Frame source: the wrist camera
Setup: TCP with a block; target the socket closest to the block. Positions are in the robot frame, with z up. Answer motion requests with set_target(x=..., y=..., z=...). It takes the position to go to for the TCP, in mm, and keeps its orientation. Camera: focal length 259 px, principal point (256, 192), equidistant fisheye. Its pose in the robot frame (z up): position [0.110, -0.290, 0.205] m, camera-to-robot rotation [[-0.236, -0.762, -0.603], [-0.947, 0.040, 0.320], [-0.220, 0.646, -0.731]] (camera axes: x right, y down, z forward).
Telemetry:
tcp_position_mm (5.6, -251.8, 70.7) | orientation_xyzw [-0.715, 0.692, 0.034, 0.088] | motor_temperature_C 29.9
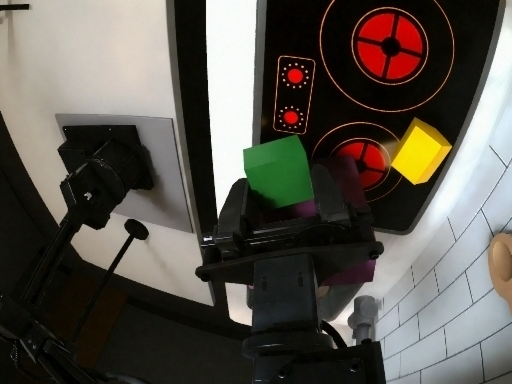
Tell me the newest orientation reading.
[-0.715, 0.692, 0.034, 0.088]
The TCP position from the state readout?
(5.6, -251.8, 70.7)
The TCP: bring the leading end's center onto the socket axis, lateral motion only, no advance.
set_target(x=5.7, y=-255.5, z=89.6)
